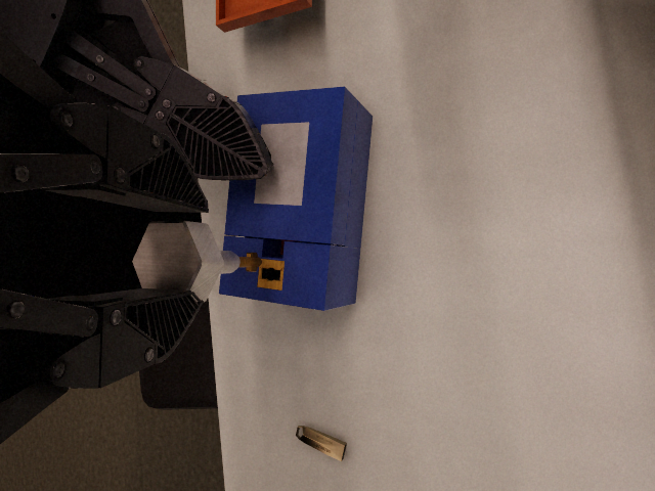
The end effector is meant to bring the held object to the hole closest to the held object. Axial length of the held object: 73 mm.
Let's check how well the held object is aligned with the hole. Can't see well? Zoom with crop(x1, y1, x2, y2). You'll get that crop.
crop(200, 210, 310, 320)
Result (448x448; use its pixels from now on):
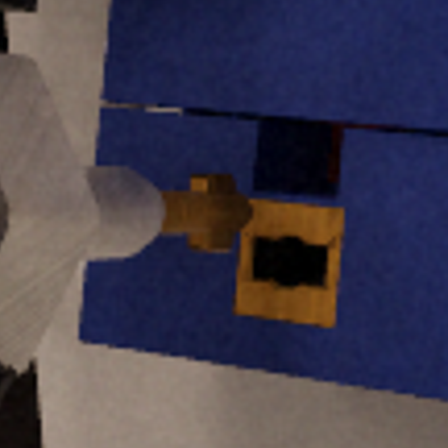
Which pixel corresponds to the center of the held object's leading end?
(245, 211)
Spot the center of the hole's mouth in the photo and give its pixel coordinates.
(288, 261)
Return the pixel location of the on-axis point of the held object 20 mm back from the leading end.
(161, 212)
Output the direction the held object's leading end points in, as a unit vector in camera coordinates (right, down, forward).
[0.42, 0.03, 0.91]
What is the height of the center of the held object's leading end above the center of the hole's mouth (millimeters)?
9.3
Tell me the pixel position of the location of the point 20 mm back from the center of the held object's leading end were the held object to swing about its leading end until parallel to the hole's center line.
(163, 210)
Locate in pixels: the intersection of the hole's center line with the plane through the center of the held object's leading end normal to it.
(253, 263)
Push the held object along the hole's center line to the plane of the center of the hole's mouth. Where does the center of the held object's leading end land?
(279, 212)
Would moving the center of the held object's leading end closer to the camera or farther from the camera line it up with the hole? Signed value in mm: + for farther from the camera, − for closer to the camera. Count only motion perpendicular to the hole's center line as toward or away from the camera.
-1.4
